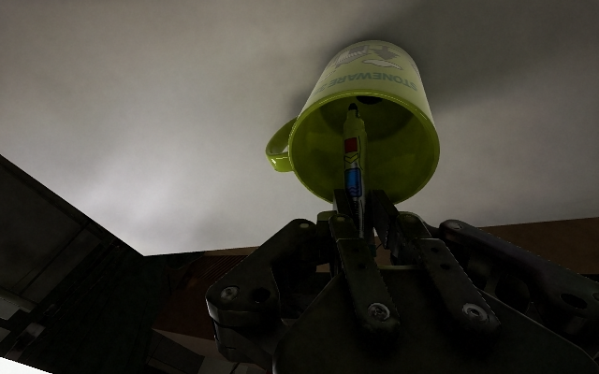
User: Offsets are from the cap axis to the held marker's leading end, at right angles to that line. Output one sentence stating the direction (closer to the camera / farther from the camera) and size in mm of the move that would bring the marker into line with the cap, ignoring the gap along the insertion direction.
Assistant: Move it 3.1 mm closer to the camera.

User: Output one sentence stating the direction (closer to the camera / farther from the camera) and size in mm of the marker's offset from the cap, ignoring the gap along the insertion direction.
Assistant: The marker is 3.1 mm farther from the camera.

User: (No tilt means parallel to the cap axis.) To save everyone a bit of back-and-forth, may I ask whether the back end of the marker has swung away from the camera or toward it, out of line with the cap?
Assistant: Toward

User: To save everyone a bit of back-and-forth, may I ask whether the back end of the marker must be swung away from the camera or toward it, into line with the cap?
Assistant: Away

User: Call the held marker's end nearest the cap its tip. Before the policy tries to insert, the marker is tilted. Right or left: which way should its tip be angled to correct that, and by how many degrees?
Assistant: Right, 15 degrees

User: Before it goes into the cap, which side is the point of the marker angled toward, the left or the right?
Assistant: It's angled toward the left.

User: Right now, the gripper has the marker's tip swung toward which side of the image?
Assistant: Left

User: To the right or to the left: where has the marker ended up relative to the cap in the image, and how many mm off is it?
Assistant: To the left, 9.9 mm
